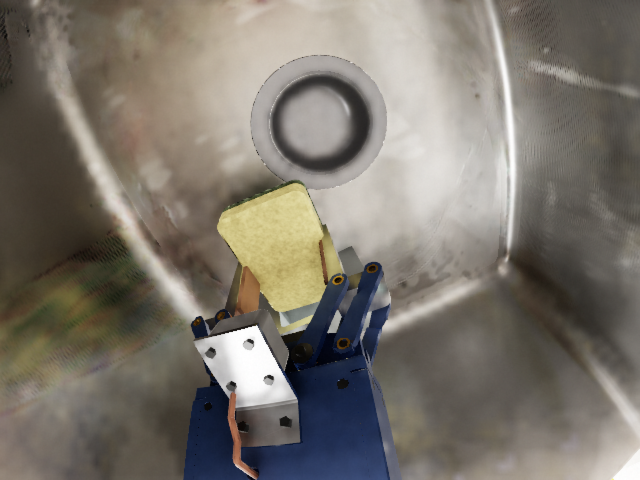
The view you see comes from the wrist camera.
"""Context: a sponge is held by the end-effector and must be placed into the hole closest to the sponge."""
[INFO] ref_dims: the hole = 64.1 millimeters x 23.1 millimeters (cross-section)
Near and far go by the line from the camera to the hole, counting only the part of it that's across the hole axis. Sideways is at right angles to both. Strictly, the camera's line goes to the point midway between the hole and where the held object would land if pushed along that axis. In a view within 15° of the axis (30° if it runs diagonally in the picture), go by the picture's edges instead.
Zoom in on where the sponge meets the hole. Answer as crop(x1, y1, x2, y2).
crop(160, 150, 400, 390)
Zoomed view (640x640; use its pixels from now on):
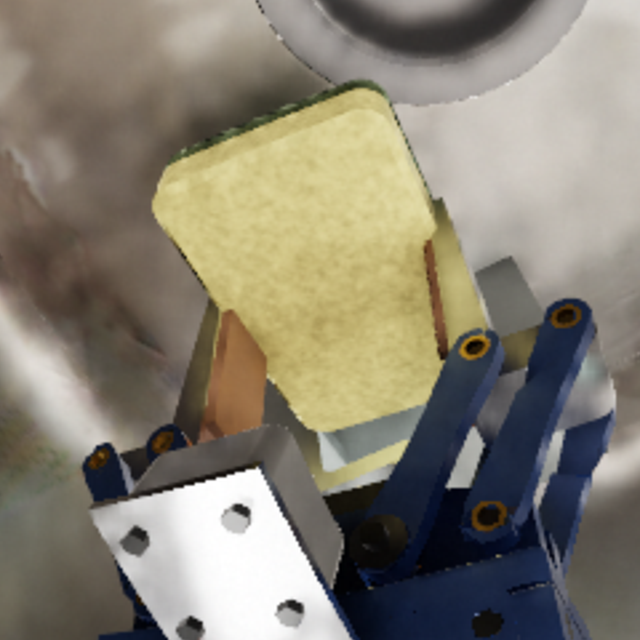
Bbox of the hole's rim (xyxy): [317, 341, 520, 474]

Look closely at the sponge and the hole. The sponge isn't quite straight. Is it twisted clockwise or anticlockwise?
clockwise

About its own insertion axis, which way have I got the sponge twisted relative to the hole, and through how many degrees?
Clockwise, through 8 degrees.
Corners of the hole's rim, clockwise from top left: (317, 422), (498, 341), (520, 388), (323, 474)
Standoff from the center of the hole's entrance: 3.3 mm

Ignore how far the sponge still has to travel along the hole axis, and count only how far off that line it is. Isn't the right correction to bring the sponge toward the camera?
Yes

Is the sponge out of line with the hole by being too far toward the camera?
No

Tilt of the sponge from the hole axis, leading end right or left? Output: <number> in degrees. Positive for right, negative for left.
-1

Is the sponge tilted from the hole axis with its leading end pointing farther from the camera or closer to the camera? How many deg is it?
Farther, 4°

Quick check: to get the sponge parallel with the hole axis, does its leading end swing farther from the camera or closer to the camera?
Closer
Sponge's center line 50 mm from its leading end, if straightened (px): (329, 268)
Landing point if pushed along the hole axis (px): (407, 395)
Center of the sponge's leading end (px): (403, 388)
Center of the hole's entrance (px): (413, 407)
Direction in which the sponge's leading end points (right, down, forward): [0.34, 0.74, 0.57]
